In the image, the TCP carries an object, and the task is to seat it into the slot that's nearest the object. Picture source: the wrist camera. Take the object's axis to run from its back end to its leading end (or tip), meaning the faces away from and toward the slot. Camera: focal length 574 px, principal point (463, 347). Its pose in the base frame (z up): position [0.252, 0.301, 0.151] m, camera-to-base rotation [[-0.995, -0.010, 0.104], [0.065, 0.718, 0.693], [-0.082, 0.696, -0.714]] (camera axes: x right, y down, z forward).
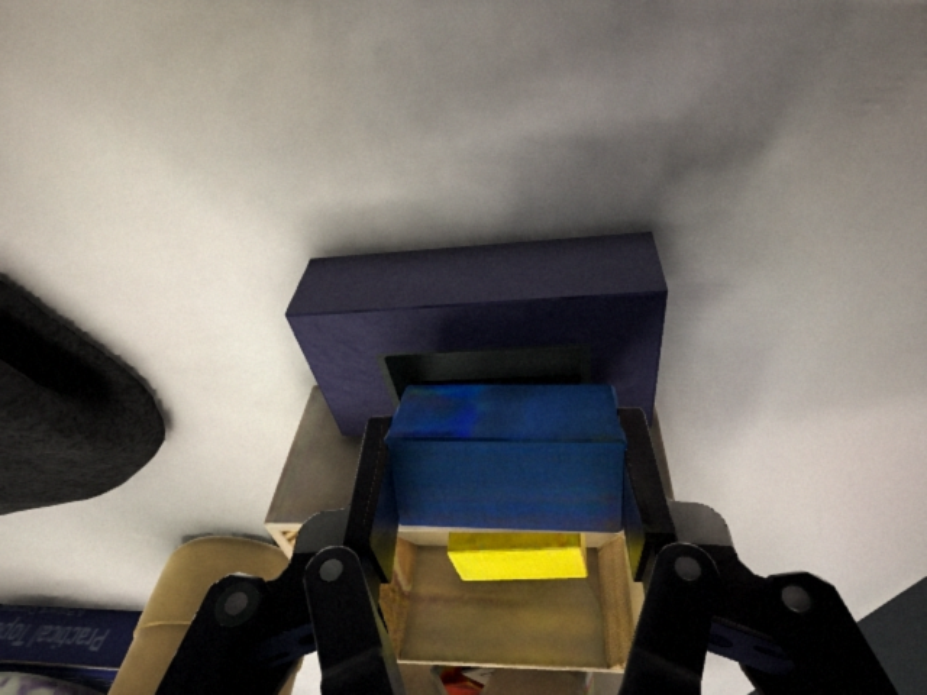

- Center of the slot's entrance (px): (486, 384)
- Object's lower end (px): (510, 426)
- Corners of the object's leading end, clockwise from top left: (406, 383), (615, 383), (611, 467), (416, 464)
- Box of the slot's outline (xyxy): [383, 346, 583, 417]
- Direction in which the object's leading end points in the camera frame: [0.13, -0.43, 0.89]
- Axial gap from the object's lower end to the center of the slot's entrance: 16 mm
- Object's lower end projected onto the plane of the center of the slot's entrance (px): (511, 385)
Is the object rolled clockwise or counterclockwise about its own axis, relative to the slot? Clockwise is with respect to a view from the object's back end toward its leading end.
Clockwise
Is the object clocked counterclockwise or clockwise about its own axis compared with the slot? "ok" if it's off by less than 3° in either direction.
ok
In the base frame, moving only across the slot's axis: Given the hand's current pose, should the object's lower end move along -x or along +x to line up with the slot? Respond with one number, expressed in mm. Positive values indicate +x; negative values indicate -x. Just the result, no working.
+8
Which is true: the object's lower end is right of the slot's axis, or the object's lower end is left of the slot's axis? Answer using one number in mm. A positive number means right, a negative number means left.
+8
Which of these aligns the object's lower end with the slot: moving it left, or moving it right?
Left
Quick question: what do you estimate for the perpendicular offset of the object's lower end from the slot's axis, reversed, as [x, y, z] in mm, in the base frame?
[7.8, -0.4, 0.0]
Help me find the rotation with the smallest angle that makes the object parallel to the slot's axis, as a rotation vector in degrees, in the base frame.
[-18, -2, 0]
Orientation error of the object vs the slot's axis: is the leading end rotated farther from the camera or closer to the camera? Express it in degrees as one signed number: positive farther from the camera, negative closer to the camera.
+18.2
